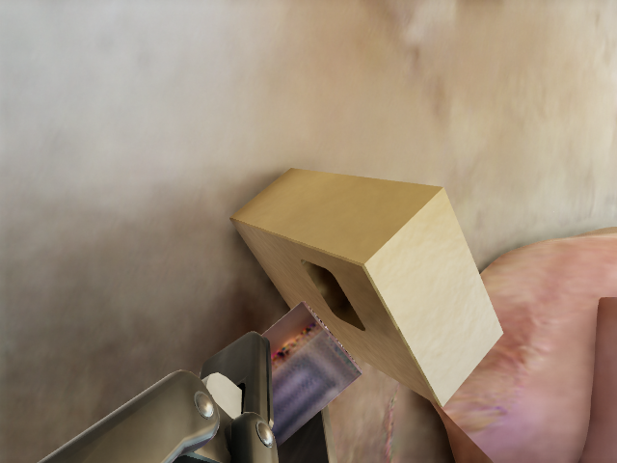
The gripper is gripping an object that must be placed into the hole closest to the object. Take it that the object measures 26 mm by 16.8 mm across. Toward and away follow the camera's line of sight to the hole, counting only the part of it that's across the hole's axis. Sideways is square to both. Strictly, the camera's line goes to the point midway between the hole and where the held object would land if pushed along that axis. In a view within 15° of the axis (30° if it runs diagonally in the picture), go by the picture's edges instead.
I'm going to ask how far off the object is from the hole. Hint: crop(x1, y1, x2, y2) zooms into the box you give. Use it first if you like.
crop(230, 210, 460, 440)
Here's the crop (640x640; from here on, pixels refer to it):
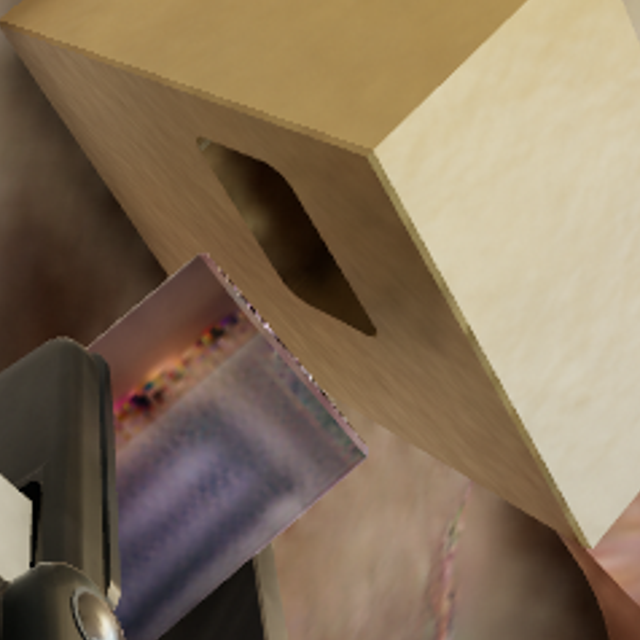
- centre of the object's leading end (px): (287, 350)
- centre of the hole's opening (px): (286, 237)
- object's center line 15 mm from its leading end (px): (182, 440)
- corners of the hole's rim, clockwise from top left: (188, 131), (280, 168), (385, 344), (290, 295)
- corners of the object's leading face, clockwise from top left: (197, 241), (318, 384), (380, 462), (250, 309)
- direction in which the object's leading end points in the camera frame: [0.77, -0.64, 0.08]
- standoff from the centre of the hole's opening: 9 mm
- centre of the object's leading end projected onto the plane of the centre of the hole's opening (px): (343, 293)
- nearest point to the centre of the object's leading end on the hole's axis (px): (229, 292)
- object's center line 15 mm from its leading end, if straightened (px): (190, 448)

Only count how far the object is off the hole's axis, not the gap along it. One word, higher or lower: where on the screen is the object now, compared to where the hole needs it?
lower

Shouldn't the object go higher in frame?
Yes

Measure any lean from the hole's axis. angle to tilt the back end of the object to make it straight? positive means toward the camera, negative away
+15°

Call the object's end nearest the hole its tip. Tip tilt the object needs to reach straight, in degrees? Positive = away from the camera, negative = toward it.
+15°
